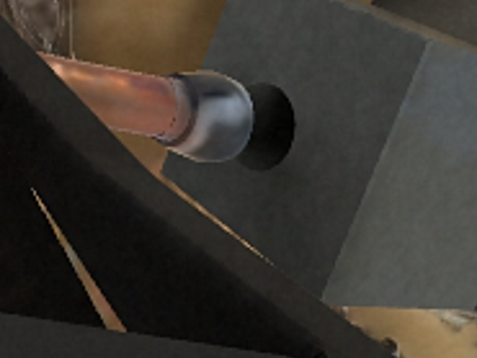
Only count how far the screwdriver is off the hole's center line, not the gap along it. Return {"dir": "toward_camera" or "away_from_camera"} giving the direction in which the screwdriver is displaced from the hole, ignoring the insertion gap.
{"dir": "toward_camera"}
